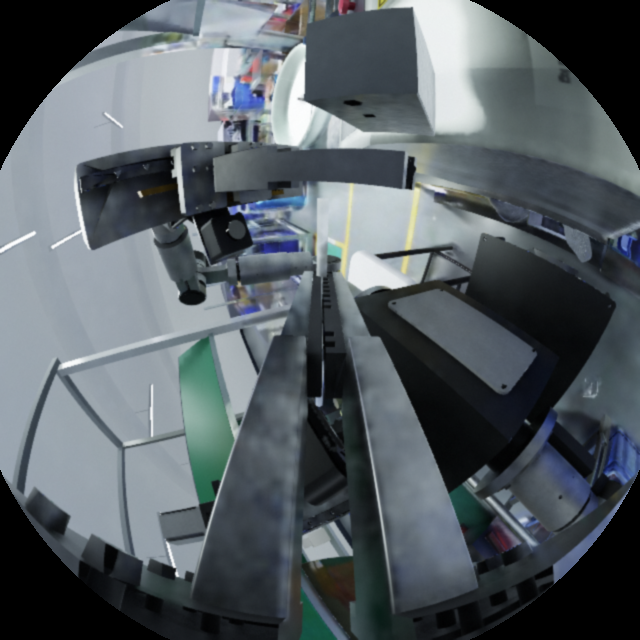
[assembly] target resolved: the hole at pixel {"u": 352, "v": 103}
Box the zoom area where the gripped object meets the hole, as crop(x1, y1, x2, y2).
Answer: crop(210, 80, 440, 310)
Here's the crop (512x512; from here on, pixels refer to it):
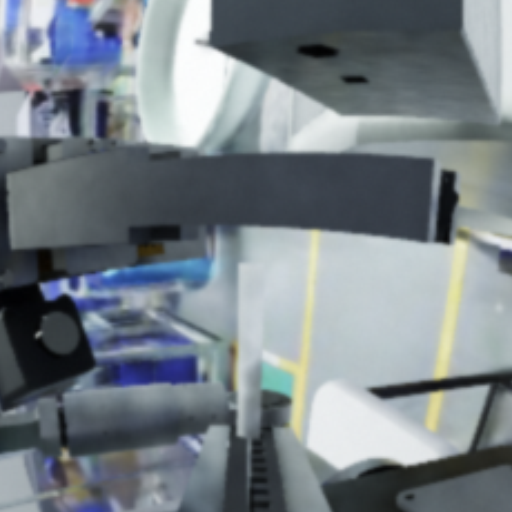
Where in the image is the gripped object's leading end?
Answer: [251, 263]
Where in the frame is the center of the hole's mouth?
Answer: [317, 51]
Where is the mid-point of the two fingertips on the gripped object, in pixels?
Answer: [250, 461]
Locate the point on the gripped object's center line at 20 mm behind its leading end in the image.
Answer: [249, 386]
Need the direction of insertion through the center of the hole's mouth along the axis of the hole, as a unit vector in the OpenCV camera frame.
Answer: [0.02, -0.85, -0.53]
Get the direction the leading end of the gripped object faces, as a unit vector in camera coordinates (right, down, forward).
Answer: [0.01, -0.83, -0.56]
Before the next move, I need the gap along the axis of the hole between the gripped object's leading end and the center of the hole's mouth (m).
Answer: 0.0348
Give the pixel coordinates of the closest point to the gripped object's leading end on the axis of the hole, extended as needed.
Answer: [310, 265]
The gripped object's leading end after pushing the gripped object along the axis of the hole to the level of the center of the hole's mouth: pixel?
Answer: [256, 47]
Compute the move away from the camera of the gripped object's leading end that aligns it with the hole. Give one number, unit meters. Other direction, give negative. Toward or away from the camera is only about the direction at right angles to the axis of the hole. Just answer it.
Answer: 0.0008
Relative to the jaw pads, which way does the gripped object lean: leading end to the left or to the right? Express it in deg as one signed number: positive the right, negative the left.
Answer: 0
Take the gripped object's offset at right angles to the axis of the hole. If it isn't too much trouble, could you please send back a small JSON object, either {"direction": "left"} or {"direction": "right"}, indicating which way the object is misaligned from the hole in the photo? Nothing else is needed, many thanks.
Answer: {"direction": "left"}
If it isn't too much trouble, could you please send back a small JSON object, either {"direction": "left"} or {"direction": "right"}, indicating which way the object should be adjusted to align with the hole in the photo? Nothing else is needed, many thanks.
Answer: {"direction": "right"}
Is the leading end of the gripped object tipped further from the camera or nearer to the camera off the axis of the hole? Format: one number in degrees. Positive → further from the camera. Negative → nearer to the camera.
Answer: -2
